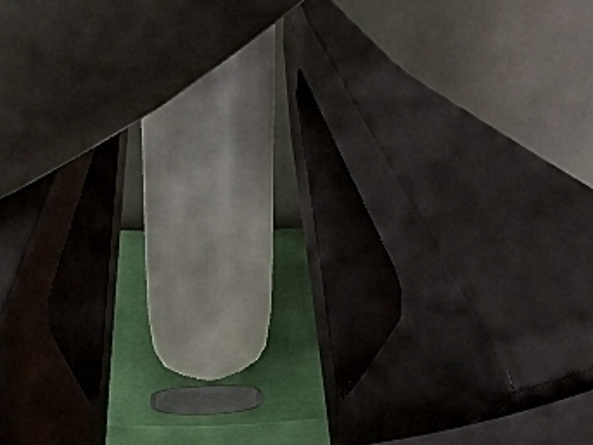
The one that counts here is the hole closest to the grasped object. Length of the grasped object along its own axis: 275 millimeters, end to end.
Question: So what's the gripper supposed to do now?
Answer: Tilt the grasped object's back end 3 degrees to the right, pivoting on its leading end. Then guide it straight in.
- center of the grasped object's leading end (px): [210, 367]
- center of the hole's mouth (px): [207, 400]
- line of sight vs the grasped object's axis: 31 degrees
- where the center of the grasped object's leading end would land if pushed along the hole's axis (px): [206, 400]
